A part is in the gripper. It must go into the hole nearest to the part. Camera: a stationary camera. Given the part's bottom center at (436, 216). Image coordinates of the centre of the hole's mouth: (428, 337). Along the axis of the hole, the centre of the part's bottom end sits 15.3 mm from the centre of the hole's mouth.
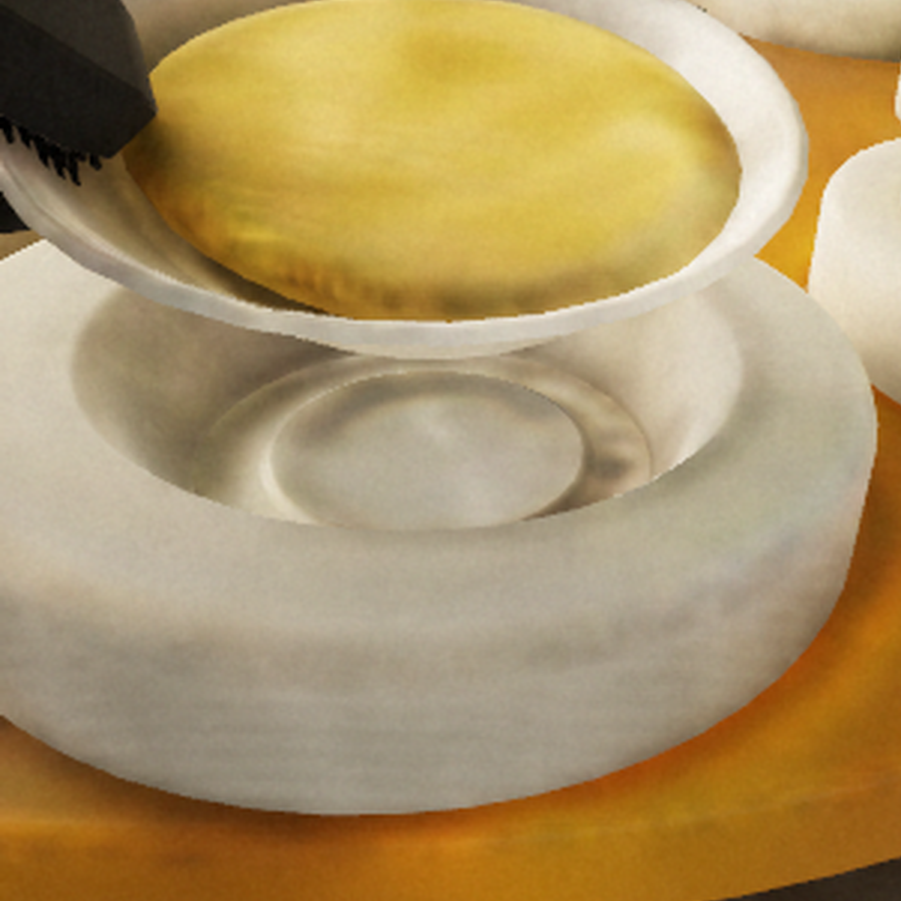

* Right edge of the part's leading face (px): (665, 220)
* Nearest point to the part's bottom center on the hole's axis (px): (426, 212)
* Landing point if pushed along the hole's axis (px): (437, 342)
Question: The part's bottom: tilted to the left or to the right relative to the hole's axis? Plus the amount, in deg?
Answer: 2° right
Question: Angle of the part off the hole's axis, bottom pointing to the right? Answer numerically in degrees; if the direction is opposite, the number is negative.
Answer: +2
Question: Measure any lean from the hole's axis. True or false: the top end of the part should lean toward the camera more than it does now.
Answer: False
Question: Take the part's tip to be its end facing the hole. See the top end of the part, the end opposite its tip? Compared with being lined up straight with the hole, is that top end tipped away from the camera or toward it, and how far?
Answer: Toward the camera, 10 degrees.
